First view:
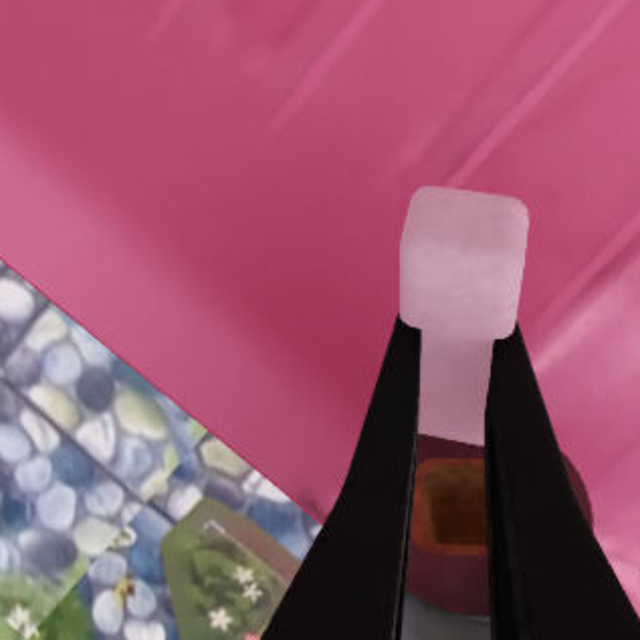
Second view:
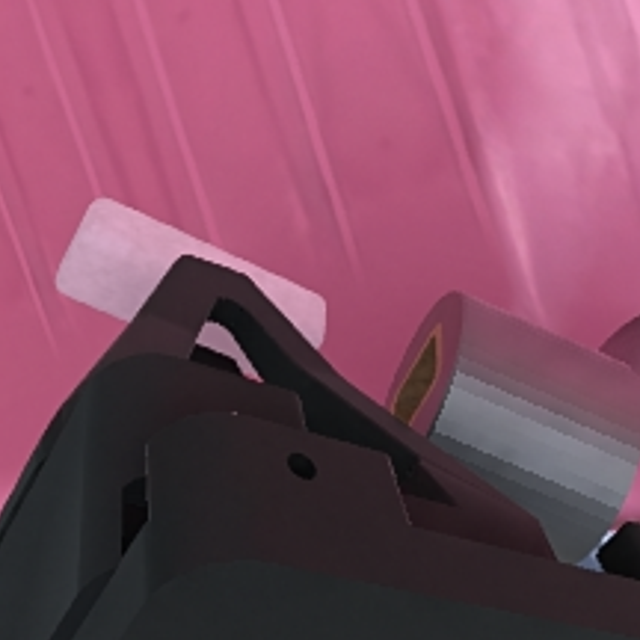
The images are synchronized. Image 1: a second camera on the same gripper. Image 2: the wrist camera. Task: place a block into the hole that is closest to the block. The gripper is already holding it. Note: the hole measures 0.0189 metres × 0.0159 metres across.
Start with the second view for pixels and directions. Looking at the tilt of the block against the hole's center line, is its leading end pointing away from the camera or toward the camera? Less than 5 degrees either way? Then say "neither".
Away
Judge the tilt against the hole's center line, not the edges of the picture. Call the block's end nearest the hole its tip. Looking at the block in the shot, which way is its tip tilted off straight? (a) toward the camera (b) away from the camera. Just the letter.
b
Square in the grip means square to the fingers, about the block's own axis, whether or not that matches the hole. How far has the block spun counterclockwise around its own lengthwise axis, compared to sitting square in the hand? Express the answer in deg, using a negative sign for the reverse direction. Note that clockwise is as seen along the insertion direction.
-7
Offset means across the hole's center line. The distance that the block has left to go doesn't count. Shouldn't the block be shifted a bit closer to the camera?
Yes
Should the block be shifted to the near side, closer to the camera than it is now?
Yes
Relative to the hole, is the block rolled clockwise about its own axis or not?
Yes
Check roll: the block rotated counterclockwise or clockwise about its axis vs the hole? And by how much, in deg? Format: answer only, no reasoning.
Clockwise, 7 degrees
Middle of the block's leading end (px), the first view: [451, 409]
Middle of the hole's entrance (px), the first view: [475, 505]
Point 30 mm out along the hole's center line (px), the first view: [467, 397]
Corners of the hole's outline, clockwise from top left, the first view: [426, 465], [526, 469], [531, 548], [422, 542]
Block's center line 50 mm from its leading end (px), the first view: [465, 217]
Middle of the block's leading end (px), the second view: [309, 345]
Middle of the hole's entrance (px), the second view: [414, 388]
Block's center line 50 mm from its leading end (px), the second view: [72, 240]
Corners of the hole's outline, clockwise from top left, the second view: [436, 329], [436, 376], [392, 450], [395, 399]
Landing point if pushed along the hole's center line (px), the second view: [407, 387]
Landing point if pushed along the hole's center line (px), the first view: [458, 483]
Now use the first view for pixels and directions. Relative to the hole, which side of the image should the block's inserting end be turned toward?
Right
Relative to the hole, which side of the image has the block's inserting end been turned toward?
Left
